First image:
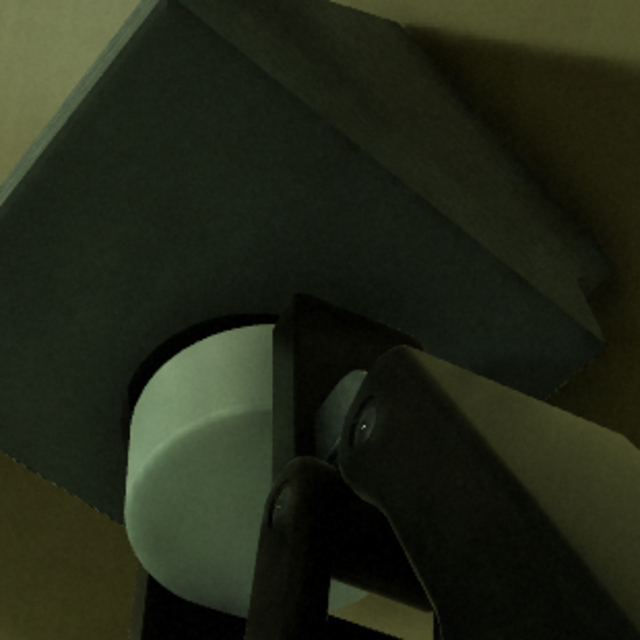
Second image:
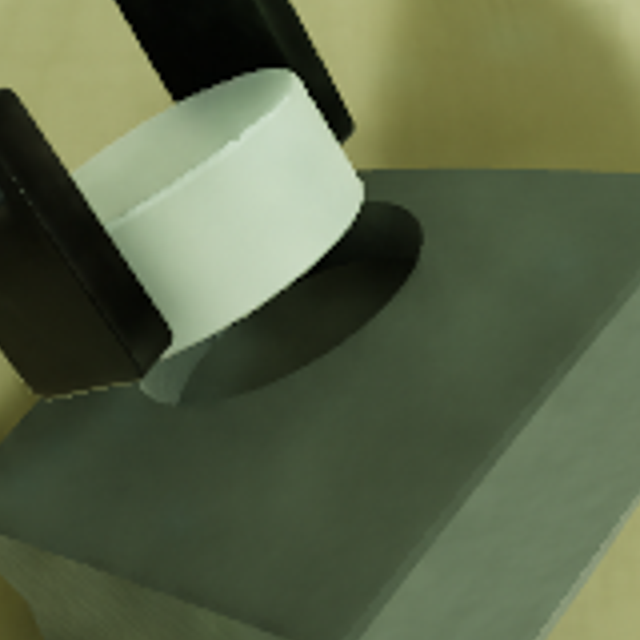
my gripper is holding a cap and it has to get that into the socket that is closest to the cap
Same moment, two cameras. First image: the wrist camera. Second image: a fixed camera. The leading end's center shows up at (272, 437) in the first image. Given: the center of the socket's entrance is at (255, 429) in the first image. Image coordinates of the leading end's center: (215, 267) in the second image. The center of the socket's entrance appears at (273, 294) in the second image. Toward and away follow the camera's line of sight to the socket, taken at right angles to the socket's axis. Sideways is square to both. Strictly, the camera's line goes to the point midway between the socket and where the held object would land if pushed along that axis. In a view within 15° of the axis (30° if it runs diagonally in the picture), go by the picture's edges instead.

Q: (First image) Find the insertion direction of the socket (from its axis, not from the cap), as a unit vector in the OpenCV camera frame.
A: [0.02, -0.52, 0.86]

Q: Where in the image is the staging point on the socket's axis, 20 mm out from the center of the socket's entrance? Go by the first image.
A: (253, 506)

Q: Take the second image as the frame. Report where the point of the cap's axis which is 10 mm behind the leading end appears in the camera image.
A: (175, 209)

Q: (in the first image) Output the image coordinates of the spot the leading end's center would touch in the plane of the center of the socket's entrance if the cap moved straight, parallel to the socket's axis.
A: (271, 398)

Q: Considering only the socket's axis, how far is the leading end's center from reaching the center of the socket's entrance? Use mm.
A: 10.7 mm

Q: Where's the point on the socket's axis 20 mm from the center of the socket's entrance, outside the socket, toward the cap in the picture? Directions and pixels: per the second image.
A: (204, 184)

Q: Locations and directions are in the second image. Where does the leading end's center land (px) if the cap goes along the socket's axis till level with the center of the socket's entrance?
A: (253, 325)

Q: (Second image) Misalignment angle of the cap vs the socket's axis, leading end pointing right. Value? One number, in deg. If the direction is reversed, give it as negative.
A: 1

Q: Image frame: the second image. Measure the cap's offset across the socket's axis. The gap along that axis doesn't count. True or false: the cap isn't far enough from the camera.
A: True

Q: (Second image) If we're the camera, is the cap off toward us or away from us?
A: toward us

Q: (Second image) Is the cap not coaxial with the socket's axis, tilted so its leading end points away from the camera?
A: no
